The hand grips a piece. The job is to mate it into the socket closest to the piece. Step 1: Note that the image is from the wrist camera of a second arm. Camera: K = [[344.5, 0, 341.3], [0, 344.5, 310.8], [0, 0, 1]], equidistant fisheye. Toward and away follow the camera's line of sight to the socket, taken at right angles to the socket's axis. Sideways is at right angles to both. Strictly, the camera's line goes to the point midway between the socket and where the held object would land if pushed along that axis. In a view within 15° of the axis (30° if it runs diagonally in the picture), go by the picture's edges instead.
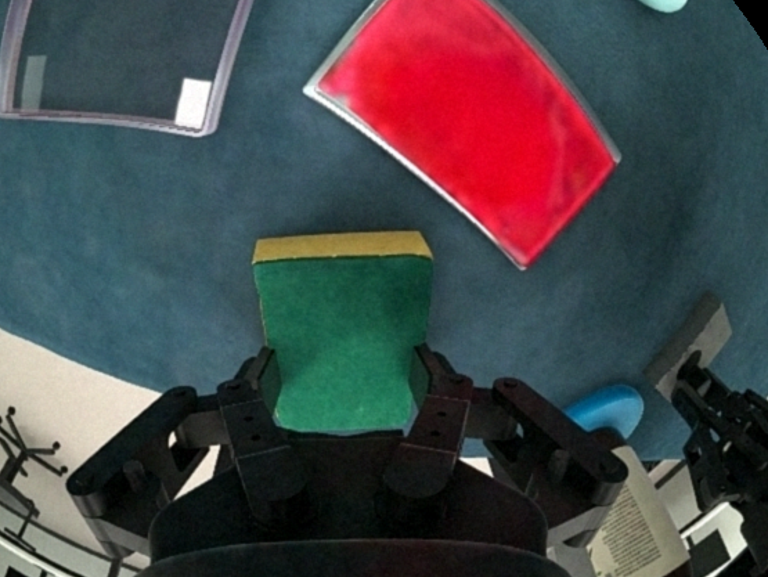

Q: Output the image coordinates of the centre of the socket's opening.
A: [689, 365]
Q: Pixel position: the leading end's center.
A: [686, 378]
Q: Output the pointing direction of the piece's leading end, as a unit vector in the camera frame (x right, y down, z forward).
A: [-0.04, -0.52, 0.85]
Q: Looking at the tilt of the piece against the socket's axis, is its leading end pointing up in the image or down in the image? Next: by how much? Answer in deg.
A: Down, 2°
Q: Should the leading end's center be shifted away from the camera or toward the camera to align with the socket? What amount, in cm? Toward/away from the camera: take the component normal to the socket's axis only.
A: Hard to tell from this view: somewhere between 1.90 cm toward and 0.40 cm toward. A closer look or another angle would help.
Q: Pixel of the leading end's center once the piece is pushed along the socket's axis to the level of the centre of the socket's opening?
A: [686, 377]
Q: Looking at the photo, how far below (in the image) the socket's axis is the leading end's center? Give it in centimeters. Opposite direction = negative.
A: +0.86
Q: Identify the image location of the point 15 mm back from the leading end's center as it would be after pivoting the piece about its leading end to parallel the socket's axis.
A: [696, 390]
